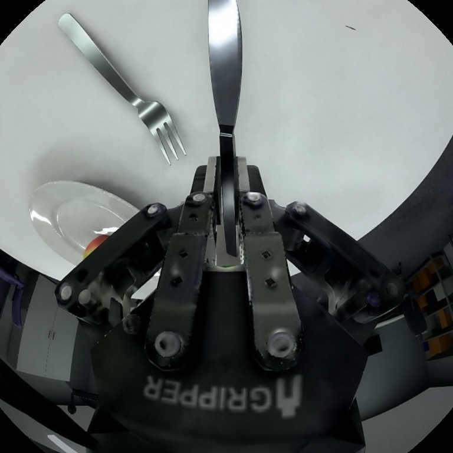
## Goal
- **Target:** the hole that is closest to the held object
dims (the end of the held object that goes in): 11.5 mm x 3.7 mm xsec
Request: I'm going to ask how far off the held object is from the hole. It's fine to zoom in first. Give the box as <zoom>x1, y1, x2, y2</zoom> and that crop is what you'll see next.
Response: <zoom>190, 180, 290, 280</zoom>
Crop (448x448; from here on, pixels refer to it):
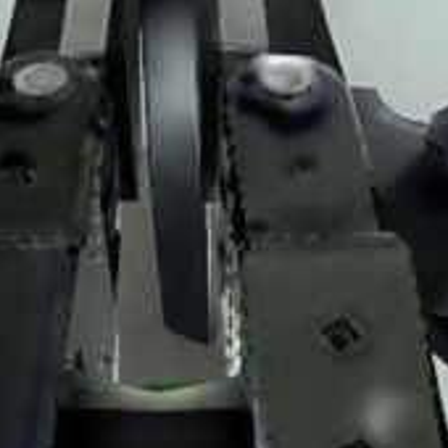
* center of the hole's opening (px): (174, 394)
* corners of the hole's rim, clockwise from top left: (146, 385), (201, 384), (201, 403), (146, 404)
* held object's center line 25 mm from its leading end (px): (188, 253)
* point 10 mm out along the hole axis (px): (173, 374)
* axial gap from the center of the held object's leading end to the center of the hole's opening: 27.8 mm
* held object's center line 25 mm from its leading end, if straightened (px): (190, 261)
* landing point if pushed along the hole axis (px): (190, 395)
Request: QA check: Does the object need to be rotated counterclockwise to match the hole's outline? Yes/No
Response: Yes
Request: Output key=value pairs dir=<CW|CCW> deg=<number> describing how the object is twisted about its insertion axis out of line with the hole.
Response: dir=CW deg=29.3
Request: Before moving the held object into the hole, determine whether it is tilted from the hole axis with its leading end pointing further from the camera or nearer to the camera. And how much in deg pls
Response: nearer, 4.7 deg
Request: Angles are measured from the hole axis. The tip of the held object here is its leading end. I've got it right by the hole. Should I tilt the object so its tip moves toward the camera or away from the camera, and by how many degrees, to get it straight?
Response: Tip away from the camera, 4.7°
